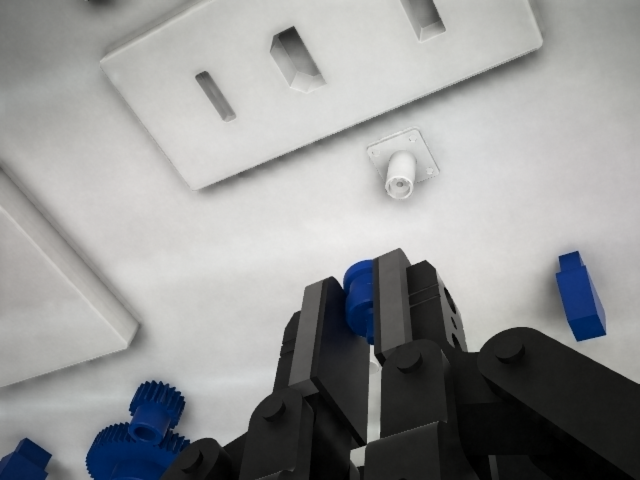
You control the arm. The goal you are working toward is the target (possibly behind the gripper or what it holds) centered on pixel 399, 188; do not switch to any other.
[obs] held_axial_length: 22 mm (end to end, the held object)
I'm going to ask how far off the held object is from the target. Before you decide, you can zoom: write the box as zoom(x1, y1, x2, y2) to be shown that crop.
zoom(310, 170, 520, 380)
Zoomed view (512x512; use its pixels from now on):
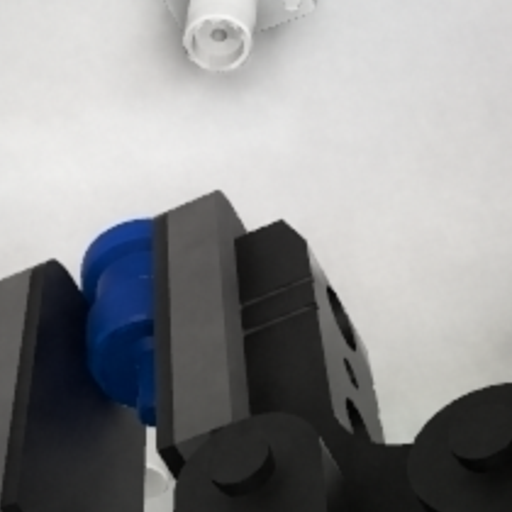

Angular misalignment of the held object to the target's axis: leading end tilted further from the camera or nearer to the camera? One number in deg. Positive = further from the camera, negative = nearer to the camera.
1

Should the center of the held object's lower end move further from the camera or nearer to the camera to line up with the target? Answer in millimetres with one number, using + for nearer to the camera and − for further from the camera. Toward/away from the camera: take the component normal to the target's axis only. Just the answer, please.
3.9

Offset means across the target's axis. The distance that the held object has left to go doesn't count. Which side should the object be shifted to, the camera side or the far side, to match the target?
The camera side, 3.9 mm.

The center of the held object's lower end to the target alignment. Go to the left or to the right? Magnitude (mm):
3.8 mm right

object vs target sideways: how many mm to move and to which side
3.8 mm, right

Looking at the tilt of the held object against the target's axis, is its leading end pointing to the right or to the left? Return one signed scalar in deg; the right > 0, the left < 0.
-8

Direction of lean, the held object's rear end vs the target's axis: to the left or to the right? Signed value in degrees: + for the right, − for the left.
8

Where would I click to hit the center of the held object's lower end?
[148, 267]

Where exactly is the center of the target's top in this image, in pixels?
[217, 45]

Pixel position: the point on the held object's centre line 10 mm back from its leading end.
[152, 333]

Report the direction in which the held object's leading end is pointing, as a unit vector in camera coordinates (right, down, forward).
[0.02, -0.60, 0.80]

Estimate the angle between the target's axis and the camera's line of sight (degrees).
34

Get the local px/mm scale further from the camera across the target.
7.0

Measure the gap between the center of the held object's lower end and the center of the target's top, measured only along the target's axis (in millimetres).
37.5

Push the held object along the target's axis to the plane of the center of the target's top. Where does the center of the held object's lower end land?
[182, 67]

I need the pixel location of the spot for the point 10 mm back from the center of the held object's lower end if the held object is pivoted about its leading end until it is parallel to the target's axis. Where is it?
[137, 333]
